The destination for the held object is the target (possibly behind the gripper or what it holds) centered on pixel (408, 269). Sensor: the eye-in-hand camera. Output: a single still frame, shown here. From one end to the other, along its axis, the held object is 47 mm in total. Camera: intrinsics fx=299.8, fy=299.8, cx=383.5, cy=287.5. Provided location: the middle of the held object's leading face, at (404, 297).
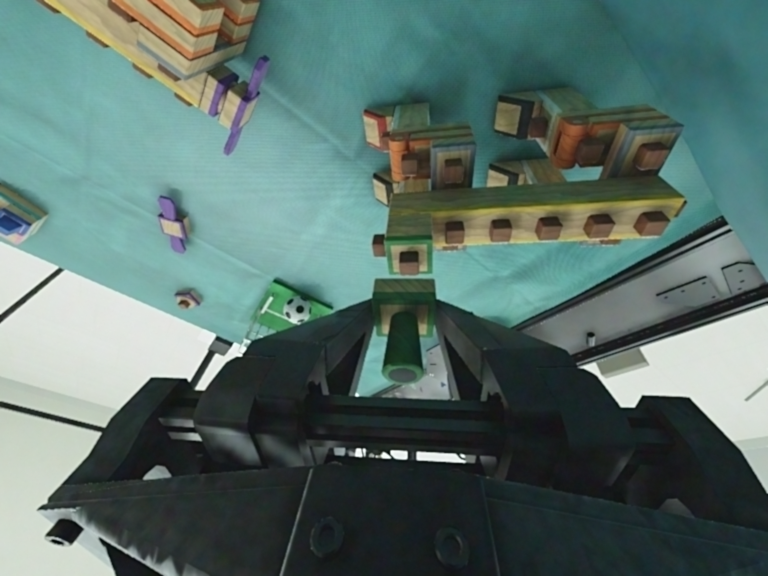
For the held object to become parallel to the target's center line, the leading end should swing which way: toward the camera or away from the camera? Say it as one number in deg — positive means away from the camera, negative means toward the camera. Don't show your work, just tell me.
-1

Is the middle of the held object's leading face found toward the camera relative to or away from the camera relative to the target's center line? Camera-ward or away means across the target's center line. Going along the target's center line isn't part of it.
Toward

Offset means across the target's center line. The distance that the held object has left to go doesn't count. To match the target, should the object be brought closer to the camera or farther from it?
Farther

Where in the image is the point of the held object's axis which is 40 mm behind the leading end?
(402, 361)

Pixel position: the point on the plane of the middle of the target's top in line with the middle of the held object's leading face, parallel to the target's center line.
(406, 257)

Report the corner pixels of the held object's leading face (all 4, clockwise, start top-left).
(374, 276), (435, 277), (432, 316), (378, 315)

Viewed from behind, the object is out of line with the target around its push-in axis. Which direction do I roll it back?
Counterclockwise

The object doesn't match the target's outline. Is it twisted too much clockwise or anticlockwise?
clockwise

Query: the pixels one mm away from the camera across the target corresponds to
1.1

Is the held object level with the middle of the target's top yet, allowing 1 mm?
No

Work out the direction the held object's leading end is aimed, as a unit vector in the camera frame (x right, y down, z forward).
[0.07, -0.71, 0.71]

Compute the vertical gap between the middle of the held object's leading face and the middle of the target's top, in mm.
34.4 mm

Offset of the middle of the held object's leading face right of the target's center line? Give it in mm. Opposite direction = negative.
-1.7

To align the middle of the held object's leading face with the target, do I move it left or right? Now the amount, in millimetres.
Right, 1.7 mm

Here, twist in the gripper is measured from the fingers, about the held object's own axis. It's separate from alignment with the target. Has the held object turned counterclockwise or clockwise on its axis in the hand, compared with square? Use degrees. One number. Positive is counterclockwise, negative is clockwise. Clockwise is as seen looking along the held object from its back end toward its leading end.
0
